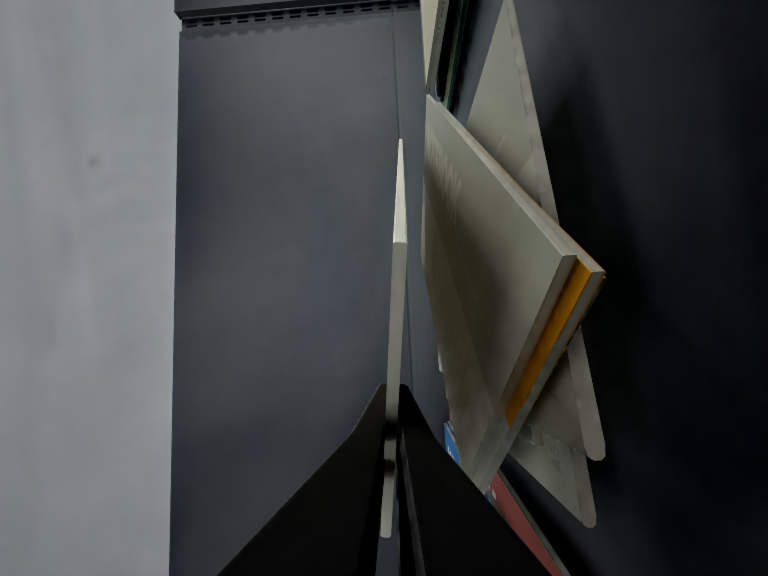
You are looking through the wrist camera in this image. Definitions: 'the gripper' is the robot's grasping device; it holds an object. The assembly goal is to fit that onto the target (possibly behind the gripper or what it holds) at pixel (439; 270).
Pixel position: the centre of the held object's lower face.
[398, 283]
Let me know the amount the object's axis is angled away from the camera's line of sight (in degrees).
89 degrees
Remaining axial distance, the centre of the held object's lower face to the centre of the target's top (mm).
26 mm
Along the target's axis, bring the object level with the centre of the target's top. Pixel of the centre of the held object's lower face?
[442, 281]
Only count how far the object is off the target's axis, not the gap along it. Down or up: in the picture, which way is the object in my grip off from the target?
down
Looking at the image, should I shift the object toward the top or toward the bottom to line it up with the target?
Shift it toward the top of the image.
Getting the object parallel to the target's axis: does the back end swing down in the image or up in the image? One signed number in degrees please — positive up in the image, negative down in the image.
-5
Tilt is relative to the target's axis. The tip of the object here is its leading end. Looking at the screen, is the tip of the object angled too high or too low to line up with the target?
Too low
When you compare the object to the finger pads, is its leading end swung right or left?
Right
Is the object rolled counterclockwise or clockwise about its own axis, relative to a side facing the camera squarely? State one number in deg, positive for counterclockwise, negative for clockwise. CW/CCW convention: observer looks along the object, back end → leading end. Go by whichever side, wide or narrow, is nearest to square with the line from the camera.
-32
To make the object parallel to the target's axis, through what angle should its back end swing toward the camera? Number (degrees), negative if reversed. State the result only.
0
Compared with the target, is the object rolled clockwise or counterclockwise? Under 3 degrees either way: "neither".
Counterclockwise
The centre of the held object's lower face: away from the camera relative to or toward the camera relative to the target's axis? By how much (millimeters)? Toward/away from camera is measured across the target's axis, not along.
Can't tell exactly from this view: probably between 17 mm toward and 1 mm toward. I'd look again from closer, or from another side.
